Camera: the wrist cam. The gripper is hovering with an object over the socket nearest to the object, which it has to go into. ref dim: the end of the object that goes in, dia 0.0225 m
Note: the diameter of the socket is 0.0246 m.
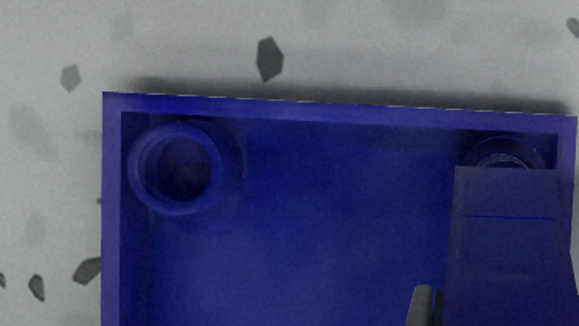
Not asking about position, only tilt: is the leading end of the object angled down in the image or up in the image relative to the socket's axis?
Up

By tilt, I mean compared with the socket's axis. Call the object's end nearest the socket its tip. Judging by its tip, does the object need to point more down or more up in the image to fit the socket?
down

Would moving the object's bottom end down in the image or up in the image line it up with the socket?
Down
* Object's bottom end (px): [501, 182]
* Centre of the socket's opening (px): [502, 185]
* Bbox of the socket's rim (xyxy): [466, 149, 538, 220]
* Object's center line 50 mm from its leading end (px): [504, 246]
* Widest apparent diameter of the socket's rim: 73 px
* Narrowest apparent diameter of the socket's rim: 71 px
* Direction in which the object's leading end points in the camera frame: [-0.05, -0.38, 0.92]
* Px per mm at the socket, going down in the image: 2.9
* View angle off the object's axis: 21°

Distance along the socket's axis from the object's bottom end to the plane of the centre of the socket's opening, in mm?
Unclear when looking along the axis: about 1 to 34 mm. A look from the side would settle it.
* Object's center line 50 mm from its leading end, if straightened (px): [498, 197]
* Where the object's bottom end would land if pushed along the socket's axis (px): [502, 178]
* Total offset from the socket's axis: 2.2 mm
